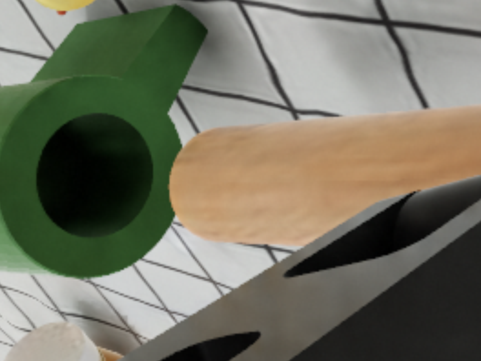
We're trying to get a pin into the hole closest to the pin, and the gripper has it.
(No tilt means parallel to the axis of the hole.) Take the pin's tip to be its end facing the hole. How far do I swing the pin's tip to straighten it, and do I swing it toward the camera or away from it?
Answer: 6°, toward the camera

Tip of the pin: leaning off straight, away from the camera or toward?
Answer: Away

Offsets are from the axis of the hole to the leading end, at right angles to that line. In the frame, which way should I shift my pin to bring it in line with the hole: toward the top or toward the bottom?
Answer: top

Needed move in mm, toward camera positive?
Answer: 12.9 mm

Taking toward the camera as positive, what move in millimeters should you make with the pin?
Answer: 12.9 mm

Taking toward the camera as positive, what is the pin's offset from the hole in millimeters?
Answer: -12.9 mm
